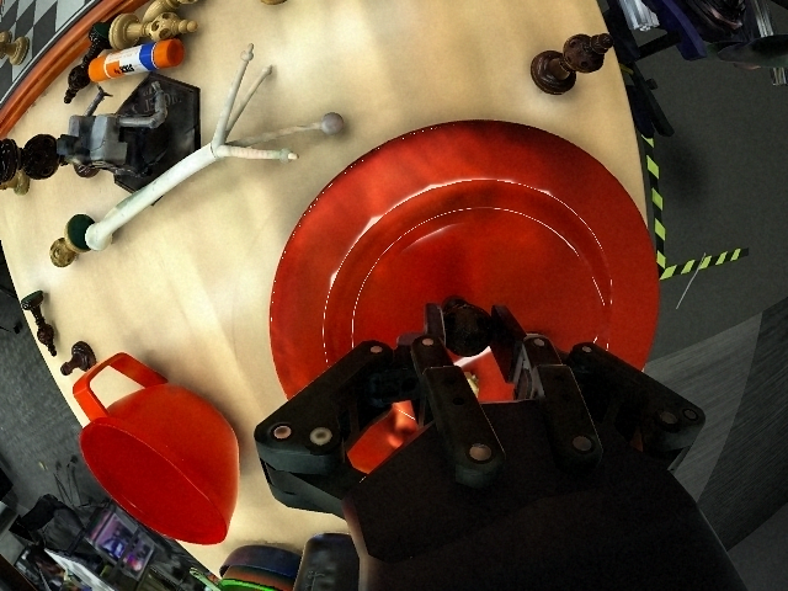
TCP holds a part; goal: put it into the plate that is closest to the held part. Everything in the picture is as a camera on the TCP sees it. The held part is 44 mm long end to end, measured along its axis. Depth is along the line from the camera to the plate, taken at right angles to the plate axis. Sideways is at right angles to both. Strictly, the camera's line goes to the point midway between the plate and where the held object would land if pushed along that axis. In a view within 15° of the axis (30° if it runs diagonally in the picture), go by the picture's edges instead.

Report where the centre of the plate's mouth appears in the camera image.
(486, 343)

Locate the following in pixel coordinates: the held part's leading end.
(454, 308)

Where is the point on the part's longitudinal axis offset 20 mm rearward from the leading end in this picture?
(462, 321)

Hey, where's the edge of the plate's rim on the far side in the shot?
(532, 456)

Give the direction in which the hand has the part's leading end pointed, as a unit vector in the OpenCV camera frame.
[-0.01, -0.28, 0.96]

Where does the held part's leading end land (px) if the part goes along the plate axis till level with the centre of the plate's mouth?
(454, 308)

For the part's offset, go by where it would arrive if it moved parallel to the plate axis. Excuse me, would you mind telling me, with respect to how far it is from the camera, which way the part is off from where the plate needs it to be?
Too near the camera

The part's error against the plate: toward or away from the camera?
Toward

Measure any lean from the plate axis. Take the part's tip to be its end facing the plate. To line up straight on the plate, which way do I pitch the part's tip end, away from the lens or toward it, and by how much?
Toward the lens, 2°

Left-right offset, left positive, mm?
8.3 mm

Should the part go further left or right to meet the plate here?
right

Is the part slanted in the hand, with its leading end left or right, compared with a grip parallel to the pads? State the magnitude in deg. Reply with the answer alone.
3° left
